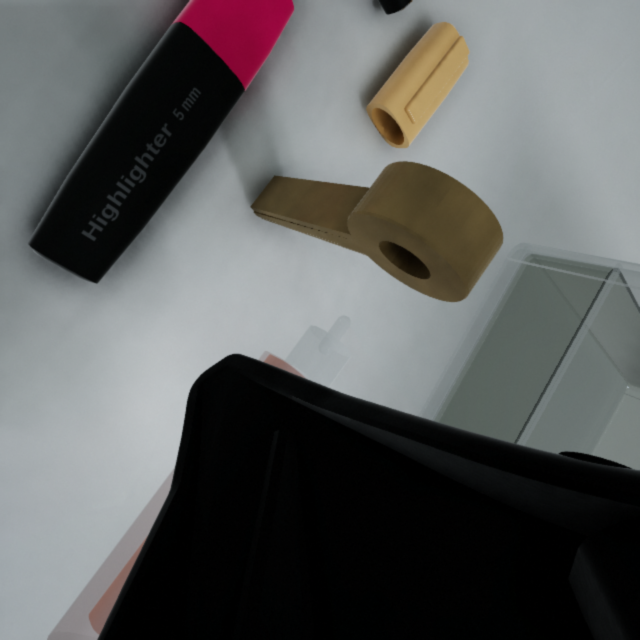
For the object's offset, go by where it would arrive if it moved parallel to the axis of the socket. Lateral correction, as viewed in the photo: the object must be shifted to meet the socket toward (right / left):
Right
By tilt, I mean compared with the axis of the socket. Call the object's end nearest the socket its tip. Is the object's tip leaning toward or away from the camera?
It's leaning away from the camera.
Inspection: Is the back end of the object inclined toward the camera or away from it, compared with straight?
The back end is inclined 8° toward the camera.
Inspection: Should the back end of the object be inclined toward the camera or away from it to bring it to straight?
The back end should be inclined 8° away from the camera.
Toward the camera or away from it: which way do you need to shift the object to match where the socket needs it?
Toward
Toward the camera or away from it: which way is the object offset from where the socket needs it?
Away
